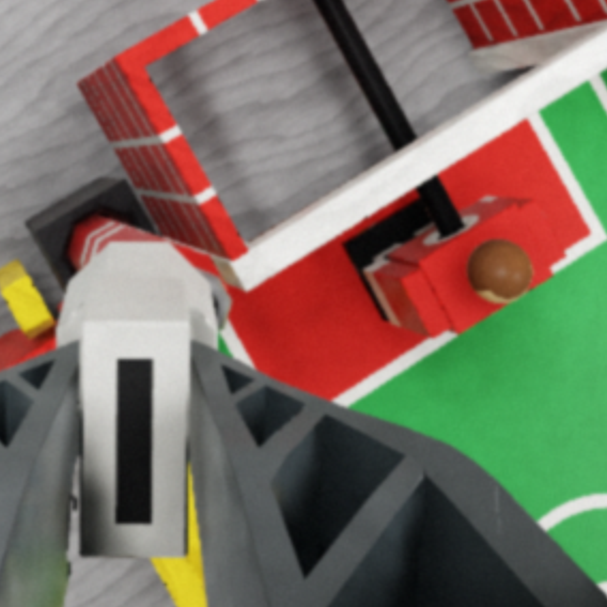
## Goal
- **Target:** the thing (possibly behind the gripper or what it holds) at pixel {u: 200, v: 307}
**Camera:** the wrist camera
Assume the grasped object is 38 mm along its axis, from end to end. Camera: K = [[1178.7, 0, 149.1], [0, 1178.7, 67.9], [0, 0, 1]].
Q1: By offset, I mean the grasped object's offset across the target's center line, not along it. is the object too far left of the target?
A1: yes
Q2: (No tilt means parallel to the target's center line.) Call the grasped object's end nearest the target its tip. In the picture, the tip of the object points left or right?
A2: right
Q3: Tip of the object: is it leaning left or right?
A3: Right.
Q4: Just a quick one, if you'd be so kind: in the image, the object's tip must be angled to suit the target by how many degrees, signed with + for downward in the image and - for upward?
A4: +9.2°
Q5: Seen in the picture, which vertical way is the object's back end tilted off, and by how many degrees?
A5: Down, 9.2°
